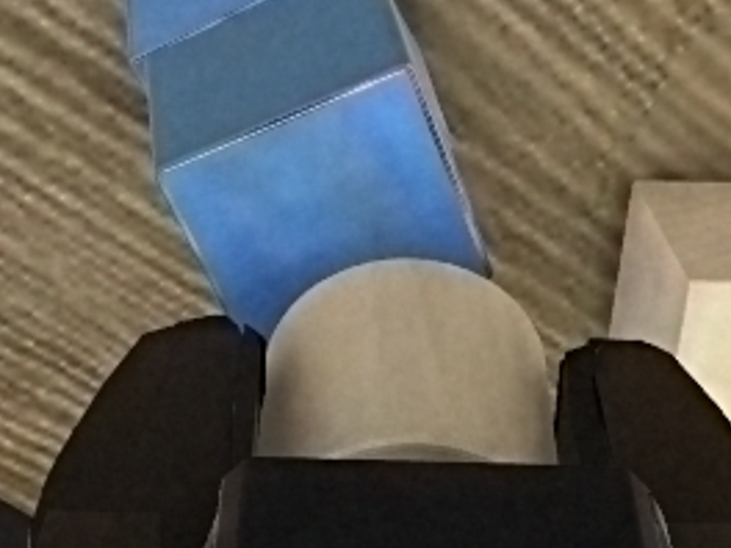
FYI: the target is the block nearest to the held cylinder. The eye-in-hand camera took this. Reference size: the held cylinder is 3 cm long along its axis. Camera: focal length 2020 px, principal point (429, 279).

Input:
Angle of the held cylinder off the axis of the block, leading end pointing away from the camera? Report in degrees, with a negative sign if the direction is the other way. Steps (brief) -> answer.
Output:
Leading end at (405, 374)
10 mm back along its center line: (406, 433)
If it were straight, that would be at (419, 430)
The difference has a component of 0.2 px away from the camera
At about 8.04 px/mm, that's 0.2 / 8.04 = 0.0 mm
Its rear end leans asin(0.0 / 10) = 0° that way
Answer: 0
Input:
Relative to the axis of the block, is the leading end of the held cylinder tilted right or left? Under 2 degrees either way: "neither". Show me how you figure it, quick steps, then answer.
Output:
Leading end at (405, 374)
10 mm back along its center line: (406, 433)
If it were straight, that would be at (419, 430)
The difference has a component of 13.1 px left
At about 10.0 px/mm, that's 13.1 / 10.0 = 1.3 mm
Its rear end leans asin(1.3 / 10) = 7° that way, so its leading end points right
Answer: Right
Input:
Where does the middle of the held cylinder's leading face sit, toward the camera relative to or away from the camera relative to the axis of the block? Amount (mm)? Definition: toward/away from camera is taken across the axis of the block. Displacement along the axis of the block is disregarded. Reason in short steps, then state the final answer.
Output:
Leading end at (405, 374), block at (331, 227)
Gap along the axis ≈ 16.7 mm
Pushed straight on, it lands at (383, 291)
Its miss has a component of 74.6 px away from the camera
Scale that way ≈ 7.76 px/mm
Offset = 74.6 / 7.76 = 9.6 mm
Answer: Away, 9.6 mm
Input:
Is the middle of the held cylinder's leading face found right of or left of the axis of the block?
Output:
Right
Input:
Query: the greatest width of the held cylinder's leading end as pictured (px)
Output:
281 px
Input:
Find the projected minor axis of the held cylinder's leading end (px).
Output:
228 px
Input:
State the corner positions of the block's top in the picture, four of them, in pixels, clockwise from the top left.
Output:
(147, 170), (411, 62), (503, 280), (257, 379)
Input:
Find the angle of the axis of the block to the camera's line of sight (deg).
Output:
30 degrees
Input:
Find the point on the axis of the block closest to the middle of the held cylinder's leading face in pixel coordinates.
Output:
(349, 308)
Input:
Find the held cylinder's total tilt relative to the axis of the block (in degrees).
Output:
8 degrees
